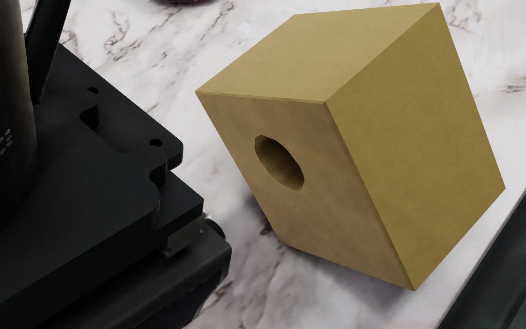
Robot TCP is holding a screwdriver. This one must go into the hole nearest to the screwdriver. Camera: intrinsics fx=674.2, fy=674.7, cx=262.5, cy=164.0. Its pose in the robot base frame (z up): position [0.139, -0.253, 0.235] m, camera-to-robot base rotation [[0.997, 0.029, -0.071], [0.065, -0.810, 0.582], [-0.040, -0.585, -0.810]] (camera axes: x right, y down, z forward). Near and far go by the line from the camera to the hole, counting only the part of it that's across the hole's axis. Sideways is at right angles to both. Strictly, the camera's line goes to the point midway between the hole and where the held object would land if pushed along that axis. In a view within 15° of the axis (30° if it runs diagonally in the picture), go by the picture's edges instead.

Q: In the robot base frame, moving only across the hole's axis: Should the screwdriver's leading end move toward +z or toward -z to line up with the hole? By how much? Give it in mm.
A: +z, 3 mm

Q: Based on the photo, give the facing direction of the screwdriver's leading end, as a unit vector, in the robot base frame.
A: [0.64, 0.77, 0.02]

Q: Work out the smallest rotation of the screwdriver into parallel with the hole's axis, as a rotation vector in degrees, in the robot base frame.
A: [-1, 1, 0]

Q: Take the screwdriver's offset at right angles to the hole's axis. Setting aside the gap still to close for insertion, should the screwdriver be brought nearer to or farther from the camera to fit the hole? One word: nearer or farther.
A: nearer

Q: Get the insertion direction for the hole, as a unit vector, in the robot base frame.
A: [0.64, 0.77, 0.00]

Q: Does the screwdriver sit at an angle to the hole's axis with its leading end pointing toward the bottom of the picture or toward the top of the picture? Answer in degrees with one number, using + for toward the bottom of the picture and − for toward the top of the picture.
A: -1
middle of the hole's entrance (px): (278, 163)
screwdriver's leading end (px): (217, 227)
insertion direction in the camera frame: [0.69, -0.60, 0.40]
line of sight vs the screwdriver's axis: 74°
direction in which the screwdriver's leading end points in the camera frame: [0.69, -0.62, 0.39]
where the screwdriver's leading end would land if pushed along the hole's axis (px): (281, 170)
